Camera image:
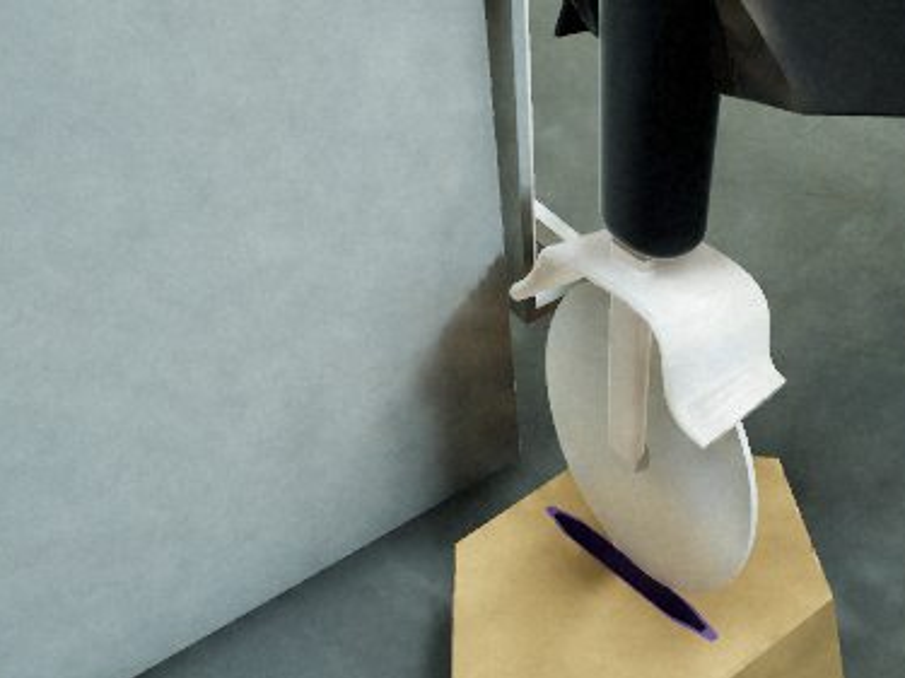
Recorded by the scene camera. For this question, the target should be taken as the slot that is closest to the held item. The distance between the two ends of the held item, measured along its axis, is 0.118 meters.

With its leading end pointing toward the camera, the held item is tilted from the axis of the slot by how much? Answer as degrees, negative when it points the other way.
-4.1

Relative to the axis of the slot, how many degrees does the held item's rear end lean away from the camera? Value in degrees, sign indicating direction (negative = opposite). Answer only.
-4.1

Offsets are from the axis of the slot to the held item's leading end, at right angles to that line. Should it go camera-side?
No.

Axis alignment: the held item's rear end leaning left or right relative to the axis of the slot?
Right

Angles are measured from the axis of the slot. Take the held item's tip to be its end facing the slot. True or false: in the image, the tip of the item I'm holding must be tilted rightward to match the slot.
True
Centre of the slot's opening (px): [623, 566]
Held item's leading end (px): [634, 560]
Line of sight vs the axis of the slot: 47.1°
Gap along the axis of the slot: 2 mm
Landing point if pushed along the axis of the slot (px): [637, 568]
